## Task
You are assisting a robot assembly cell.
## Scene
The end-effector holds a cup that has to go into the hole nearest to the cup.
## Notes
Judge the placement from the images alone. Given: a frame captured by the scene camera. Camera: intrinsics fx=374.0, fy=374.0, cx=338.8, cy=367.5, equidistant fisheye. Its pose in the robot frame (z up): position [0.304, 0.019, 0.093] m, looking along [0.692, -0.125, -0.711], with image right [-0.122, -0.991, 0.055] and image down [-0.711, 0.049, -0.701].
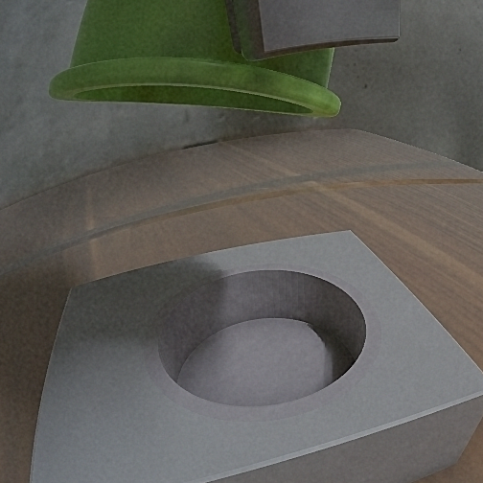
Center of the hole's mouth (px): [260, 323]
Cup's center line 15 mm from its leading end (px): [211, 20]
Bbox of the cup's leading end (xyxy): [48, 82, 338, 118]
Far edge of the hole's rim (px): [250, 271]
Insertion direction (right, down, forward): [-0.06, 0.70, 0.71]
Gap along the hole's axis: 54.7 mm
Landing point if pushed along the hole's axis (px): [224, 337]

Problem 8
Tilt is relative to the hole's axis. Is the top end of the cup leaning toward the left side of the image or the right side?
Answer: Right side

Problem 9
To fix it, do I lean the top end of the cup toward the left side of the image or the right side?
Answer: Left side

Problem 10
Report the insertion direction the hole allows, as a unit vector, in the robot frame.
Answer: [0.00, 0.00, -1.00]

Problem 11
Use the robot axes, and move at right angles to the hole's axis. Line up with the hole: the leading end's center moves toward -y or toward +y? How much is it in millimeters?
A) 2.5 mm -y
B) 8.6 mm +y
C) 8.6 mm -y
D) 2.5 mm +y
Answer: C

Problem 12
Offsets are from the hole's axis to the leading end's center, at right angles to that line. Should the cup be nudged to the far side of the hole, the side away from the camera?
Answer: Yes

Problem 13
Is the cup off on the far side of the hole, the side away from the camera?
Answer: No

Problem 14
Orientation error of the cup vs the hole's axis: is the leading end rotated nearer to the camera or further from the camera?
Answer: Nearer

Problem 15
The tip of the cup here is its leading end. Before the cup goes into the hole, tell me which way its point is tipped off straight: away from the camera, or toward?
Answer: Toward

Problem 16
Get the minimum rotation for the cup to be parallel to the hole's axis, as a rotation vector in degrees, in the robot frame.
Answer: [-11, -10, 0]

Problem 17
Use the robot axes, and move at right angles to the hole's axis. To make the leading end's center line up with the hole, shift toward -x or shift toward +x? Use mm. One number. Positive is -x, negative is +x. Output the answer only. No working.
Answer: -4.6
